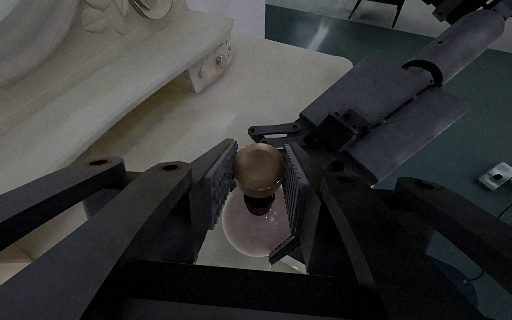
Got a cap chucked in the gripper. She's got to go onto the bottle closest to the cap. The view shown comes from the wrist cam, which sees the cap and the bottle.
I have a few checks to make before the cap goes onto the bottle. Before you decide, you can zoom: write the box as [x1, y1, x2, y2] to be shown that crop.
[210, 140, 310, 240]
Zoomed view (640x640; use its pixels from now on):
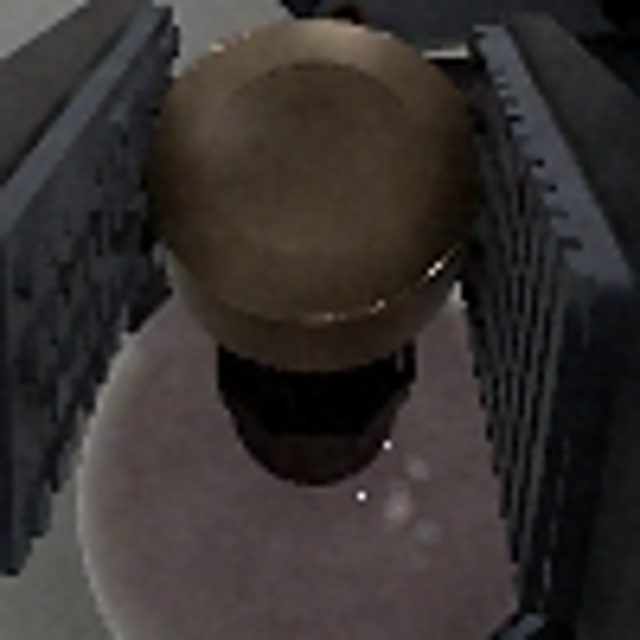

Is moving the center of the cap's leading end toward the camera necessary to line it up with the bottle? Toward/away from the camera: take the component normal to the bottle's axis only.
Yes

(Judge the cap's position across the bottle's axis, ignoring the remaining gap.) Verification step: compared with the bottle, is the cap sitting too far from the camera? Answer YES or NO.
YES
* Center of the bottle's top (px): (315, 335)
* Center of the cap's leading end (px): (312, 226)
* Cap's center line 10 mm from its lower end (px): (313, 179)
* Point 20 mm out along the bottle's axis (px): (315, 267)
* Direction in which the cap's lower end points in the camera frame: [0.00, 0.49, 0.87]
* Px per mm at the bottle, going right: 8.9
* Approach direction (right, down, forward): [0.01, 0.49, 0.87]
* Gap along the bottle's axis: 23.0 mm
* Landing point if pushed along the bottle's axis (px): (312, 309)
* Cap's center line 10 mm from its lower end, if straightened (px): (312, 179)
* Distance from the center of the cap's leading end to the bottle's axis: 3.1 mm
